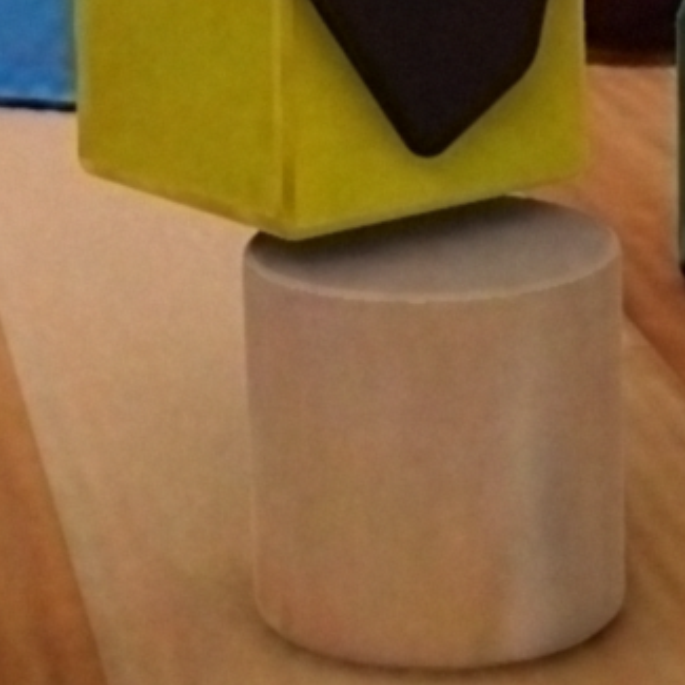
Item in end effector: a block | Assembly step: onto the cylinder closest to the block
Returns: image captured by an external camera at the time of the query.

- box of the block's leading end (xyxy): [74, 118, 593, 246]
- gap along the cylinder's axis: 2.2 mm
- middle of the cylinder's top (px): (430, 238)
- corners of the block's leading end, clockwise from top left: (74, 177), (369, 118), (593, 179), (285, 246)
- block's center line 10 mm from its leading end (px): (325, 54)
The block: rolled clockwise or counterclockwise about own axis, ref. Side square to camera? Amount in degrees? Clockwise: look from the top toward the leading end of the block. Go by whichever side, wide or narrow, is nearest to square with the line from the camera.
35° counterclockwise
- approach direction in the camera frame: [0.04, 0.96, 0.28]
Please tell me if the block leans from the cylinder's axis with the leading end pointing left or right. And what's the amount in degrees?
0°
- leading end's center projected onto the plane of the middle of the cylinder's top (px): (330, 205)
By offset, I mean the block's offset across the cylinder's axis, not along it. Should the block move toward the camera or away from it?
toward
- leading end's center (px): (330, 178)
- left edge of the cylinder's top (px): (240, 243)
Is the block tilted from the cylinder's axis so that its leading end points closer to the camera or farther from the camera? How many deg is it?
1° closer
